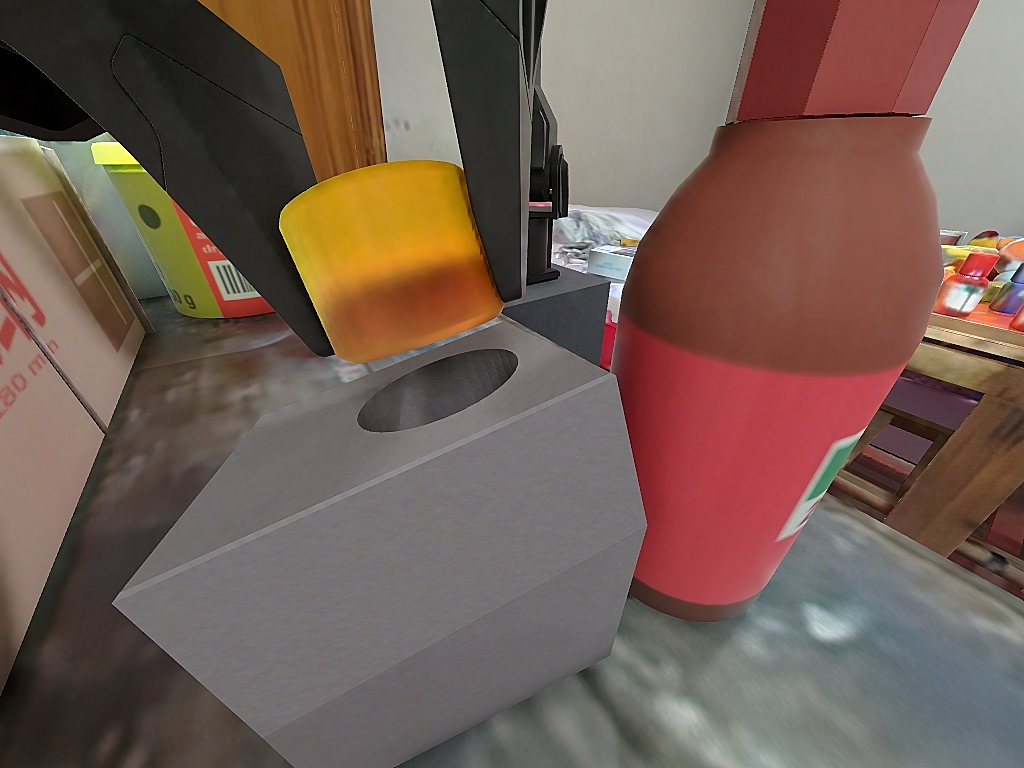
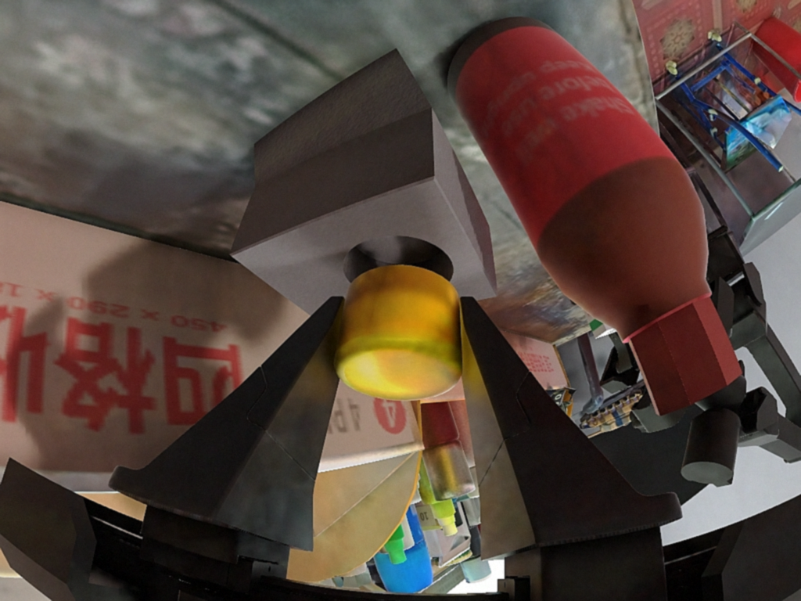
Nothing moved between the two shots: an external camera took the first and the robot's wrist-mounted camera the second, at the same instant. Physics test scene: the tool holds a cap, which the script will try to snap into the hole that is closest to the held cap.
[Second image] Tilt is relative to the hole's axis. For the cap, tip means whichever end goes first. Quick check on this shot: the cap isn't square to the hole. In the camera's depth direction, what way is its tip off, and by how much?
Away from the camera, 8°
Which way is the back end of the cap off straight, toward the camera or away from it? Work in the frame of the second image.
Toward the camera, by 8°.
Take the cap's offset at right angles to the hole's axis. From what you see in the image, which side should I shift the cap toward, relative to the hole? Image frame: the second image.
The left
